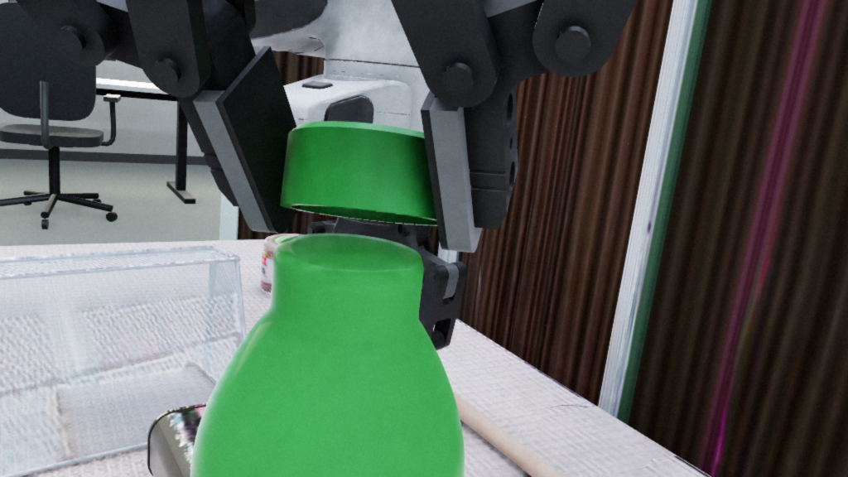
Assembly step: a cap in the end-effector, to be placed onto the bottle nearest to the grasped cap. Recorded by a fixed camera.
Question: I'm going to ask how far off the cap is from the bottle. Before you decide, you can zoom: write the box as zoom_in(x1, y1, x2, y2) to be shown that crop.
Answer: zoom_in(180, 30, 530, 380)
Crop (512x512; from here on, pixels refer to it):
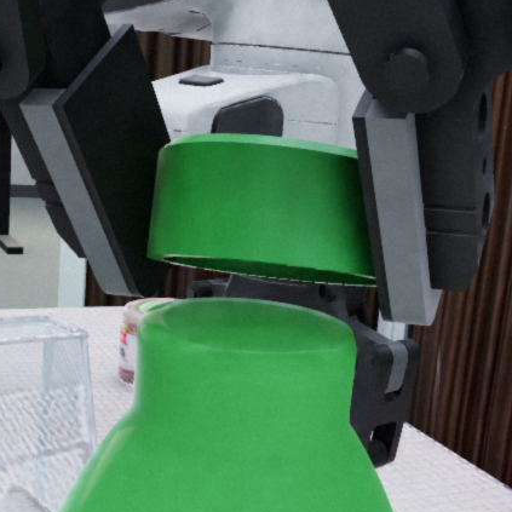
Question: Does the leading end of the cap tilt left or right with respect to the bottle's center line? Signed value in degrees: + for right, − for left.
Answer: -1
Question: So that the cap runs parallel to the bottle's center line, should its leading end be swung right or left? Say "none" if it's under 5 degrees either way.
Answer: none
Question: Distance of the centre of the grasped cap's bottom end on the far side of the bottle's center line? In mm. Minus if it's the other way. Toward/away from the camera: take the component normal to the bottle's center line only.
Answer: 3.1
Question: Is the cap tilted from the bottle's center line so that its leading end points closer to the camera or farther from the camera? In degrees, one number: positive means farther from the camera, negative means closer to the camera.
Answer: -15
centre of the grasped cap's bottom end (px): [276, 271]
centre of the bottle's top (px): [249, 323]
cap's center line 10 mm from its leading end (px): [283, 208]
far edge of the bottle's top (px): [253, 298]
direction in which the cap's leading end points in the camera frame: [-0.11, 0.99, -0.03]
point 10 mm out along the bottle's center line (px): [255, 260]
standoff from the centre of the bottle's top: 7.8 mm
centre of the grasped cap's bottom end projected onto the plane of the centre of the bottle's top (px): [271, 319]
